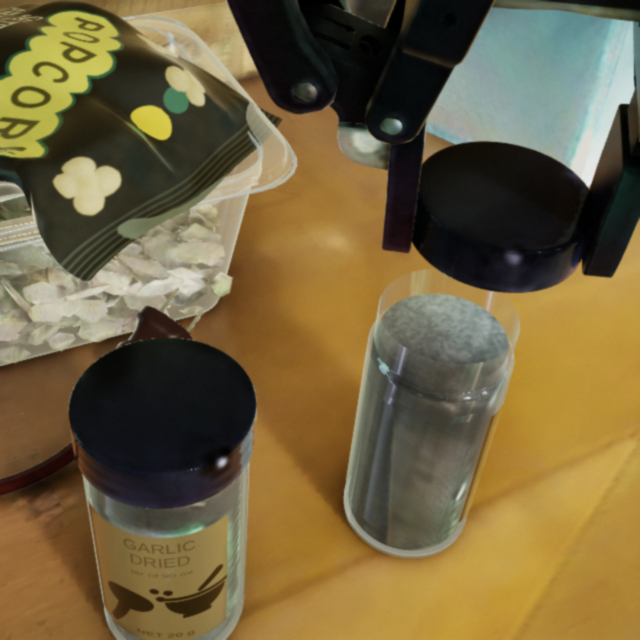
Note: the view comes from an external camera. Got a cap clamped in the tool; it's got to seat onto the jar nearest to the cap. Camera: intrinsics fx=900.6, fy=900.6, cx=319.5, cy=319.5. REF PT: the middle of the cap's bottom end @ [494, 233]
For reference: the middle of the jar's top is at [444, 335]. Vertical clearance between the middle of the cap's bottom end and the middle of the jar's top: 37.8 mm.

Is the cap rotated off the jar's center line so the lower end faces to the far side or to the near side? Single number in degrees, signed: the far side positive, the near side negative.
2.7
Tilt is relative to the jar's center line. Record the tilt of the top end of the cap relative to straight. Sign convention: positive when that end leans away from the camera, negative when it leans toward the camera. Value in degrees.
-2.7°
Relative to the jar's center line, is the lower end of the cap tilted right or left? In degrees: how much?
Left, 1.0 degrees
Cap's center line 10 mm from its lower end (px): [503, 201]
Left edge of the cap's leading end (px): [408, 212]
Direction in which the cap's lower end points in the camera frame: [-0.08, 0.70, 0.71]
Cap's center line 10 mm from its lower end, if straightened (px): [502, 200]
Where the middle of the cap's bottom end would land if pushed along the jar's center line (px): [466, 341]
